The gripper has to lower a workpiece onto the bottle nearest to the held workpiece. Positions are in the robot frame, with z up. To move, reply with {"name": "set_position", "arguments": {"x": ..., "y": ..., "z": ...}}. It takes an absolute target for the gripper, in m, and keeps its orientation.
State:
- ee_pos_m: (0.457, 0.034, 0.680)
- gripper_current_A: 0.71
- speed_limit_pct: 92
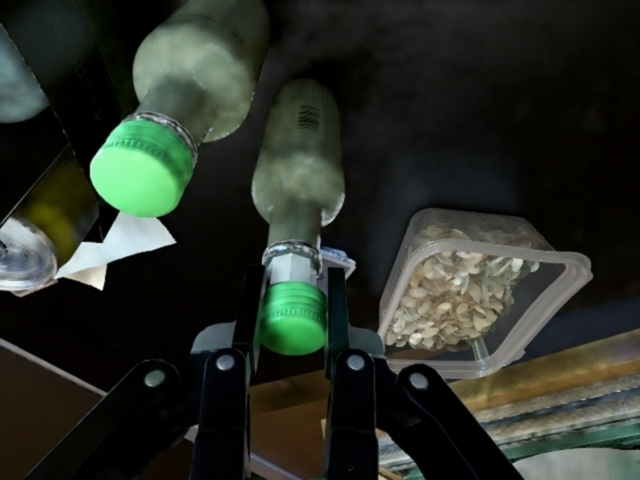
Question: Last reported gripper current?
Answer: 0.71 A
